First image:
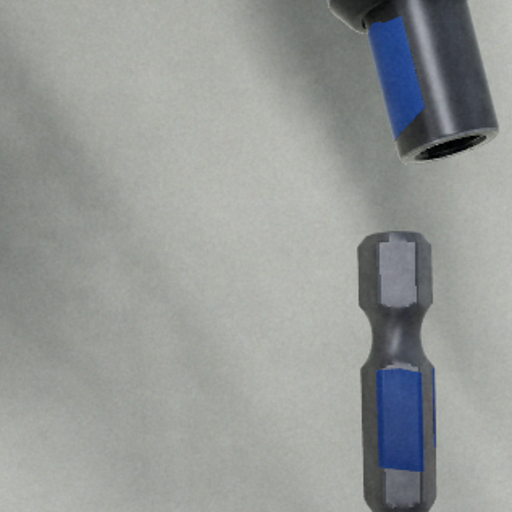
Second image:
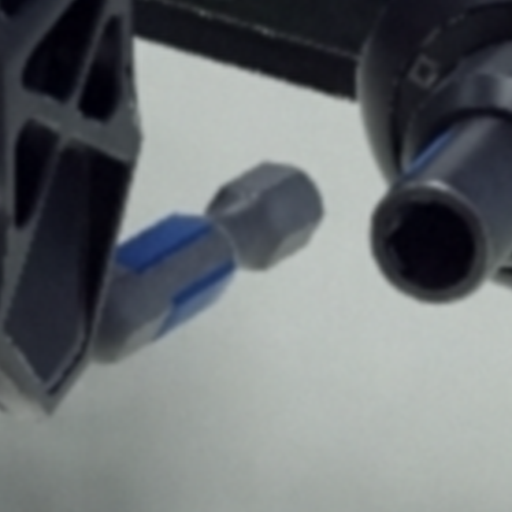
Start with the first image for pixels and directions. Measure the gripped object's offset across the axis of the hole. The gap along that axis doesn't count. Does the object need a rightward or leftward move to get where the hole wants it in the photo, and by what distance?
Rightward, 7.3 mm
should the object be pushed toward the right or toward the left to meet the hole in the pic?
toward the right
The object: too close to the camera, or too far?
Too close
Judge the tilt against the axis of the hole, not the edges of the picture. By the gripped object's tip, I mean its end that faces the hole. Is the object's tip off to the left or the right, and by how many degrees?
The right, 13°
